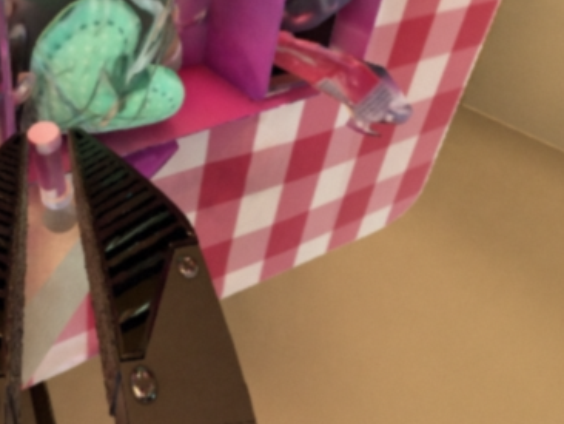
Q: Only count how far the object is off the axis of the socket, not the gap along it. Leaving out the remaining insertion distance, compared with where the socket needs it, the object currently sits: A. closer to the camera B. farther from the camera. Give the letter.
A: A
